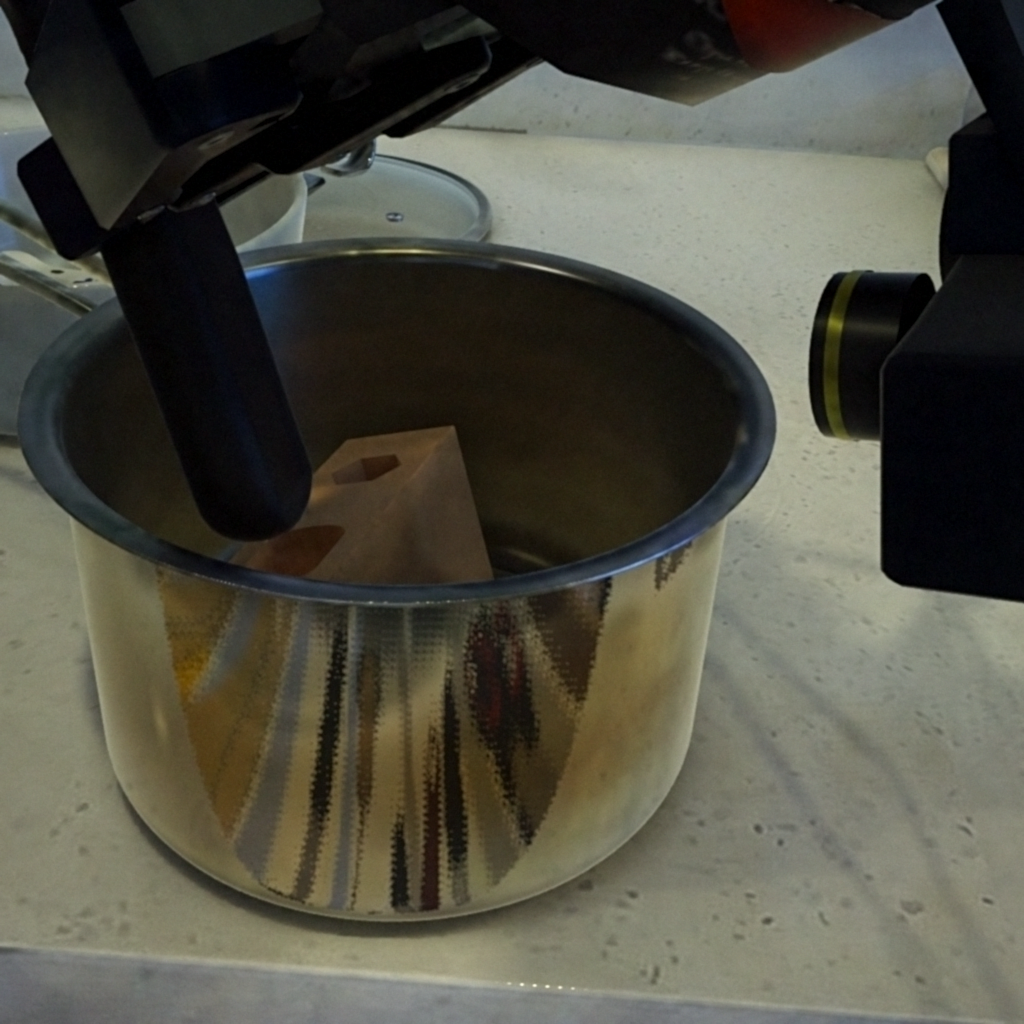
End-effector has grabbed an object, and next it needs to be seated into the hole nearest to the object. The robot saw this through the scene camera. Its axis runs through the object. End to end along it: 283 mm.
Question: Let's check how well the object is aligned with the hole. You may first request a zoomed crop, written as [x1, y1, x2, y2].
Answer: [0, 0, 630, 630]
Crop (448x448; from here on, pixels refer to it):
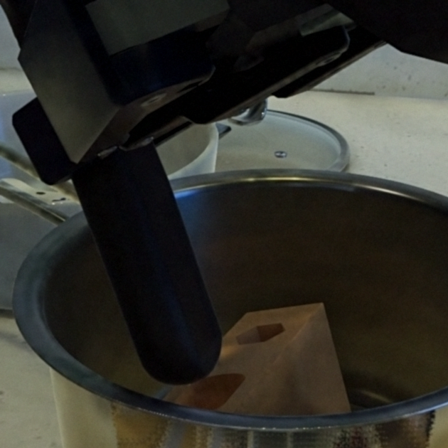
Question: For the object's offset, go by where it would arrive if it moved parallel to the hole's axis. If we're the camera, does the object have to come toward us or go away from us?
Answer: away from us
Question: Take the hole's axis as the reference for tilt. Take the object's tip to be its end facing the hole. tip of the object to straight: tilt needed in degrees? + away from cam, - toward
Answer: +2.7°
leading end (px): [195, 380]
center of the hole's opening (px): [206, 394]
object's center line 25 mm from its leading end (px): [166, 308]
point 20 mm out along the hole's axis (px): [188, 338]
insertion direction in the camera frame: [0.22, 0.90, 0.37]
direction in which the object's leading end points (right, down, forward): [0.29, 0.90, 0.34]
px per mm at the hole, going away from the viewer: 1.1
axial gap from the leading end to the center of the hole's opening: 8.1 mm
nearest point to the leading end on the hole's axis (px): [199, 371]
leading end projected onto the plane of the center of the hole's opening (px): [202, 403]
